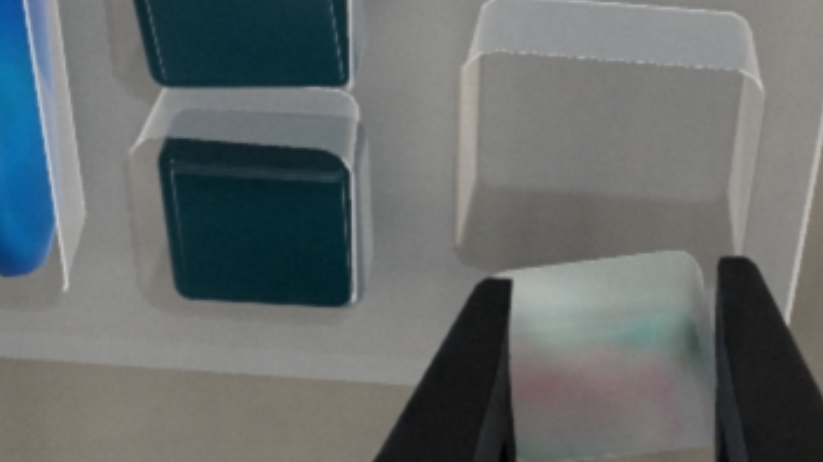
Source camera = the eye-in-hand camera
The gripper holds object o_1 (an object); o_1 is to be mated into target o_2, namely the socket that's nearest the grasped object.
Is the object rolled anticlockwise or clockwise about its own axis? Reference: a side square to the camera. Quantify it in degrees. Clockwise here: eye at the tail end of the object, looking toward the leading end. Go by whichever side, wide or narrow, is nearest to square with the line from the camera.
anticlockwise, 12 degrees
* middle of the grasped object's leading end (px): (605, 322)
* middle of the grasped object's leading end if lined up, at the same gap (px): (602, 247)
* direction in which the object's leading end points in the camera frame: [0.01, -0.61, 0.79]
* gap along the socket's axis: 11 mm
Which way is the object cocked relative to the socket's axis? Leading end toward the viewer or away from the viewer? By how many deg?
0 degrees
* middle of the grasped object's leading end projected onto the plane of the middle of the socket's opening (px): (607, 250)
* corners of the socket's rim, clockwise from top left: (460, 50), (771, 75), (735, 289), (453, 267)
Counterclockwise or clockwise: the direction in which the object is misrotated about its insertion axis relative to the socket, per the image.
counterclockwise
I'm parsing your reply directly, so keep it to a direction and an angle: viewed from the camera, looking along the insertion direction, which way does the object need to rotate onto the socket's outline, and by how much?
clockwise 15°
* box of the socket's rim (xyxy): [453, 50, 771, 289]
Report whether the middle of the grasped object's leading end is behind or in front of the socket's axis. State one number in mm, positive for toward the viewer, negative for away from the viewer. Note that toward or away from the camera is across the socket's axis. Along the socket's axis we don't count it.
-10
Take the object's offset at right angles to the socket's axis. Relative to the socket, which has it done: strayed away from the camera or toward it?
away
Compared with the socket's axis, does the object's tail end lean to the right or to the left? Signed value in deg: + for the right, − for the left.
0
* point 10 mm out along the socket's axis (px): (602, 242)
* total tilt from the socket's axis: 0 degrees
